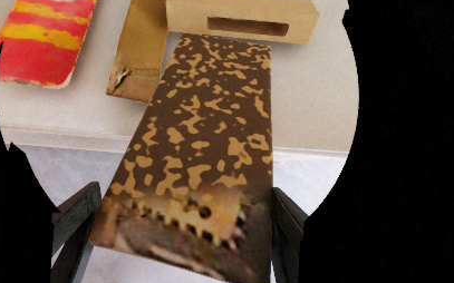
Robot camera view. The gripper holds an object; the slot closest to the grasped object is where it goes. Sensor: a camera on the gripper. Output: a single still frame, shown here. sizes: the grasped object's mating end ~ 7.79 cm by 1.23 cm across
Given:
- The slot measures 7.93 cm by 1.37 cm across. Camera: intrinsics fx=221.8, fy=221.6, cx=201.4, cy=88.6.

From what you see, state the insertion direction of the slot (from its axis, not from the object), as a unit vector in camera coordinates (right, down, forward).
[0.11, -0.68, 0.72]
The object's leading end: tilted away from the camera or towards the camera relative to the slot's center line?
towards
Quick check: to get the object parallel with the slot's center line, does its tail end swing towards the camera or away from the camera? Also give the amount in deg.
towards, 3 degrees
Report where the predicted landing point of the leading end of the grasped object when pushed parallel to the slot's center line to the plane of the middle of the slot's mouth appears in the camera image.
[226, 27]
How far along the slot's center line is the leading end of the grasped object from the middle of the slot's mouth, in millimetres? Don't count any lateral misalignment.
29 mm
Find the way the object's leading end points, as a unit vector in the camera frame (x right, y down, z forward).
[0.21, -0.72, 0.66]
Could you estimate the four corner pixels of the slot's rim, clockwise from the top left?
[205, 15], [290, 23], [285, 36], [204, 29]
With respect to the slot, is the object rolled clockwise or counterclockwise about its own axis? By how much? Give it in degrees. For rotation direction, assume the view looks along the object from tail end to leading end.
clockwise, 1 degree
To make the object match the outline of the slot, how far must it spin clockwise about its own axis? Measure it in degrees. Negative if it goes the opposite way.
-1
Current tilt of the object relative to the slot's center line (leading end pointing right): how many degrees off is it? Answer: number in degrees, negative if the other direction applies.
6
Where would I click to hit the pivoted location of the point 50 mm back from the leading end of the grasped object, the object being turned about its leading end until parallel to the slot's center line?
[222, 80]
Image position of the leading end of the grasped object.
[225, 42]
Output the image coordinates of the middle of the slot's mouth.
[246, 26]
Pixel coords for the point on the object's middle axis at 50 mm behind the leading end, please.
[215, 82]
